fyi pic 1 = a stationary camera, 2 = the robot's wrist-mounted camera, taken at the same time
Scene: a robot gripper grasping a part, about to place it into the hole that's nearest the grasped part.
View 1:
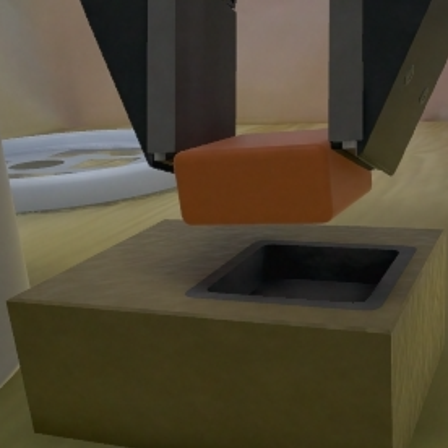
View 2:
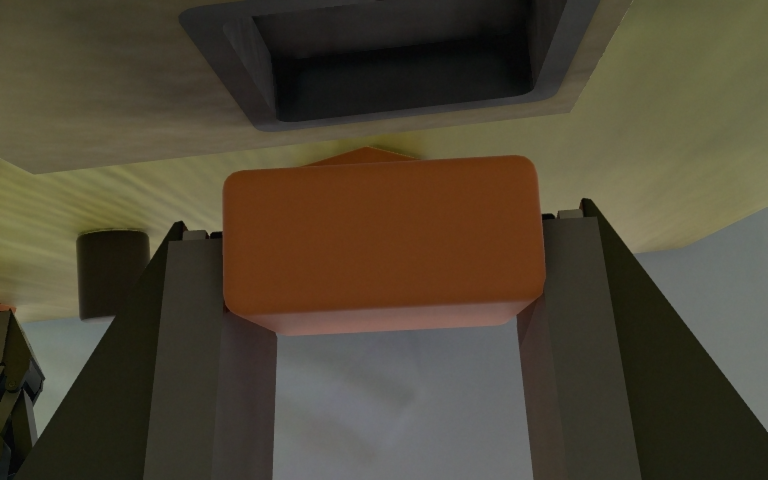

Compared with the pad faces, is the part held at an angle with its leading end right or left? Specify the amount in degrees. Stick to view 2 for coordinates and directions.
0°
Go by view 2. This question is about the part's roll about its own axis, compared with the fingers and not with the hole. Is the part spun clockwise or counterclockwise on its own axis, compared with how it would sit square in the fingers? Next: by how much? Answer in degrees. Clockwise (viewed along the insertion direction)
clockwise, 1°
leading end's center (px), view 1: (282, 209)
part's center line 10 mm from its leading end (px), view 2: (387, 281)
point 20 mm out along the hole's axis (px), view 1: (303, 177)
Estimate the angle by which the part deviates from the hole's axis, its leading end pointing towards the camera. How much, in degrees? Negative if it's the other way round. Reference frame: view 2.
-2
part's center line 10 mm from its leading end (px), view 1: (277, 160)
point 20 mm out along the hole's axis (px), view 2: (420, 237)
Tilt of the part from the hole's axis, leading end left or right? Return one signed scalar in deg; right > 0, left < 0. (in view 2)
+3
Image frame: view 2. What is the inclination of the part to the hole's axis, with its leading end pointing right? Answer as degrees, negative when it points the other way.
+3
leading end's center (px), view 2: (383, 194)
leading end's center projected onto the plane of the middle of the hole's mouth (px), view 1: (287, 273)
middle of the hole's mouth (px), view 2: (400, 63)
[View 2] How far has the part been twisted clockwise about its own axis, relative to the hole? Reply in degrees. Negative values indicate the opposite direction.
+1
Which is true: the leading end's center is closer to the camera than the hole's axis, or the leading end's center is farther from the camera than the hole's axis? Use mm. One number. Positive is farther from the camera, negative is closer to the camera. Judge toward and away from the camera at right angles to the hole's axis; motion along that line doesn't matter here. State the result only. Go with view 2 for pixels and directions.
+3.4
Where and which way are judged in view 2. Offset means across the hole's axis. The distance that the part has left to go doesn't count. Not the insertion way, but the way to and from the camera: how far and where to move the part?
3.4 mm closer to the camera
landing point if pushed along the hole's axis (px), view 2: (371, 77)
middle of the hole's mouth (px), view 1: (308, 269)
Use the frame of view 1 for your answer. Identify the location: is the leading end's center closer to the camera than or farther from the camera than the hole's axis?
closer
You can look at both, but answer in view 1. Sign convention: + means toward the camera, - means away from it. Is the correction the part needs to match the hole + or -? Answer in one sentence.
The correction is -.
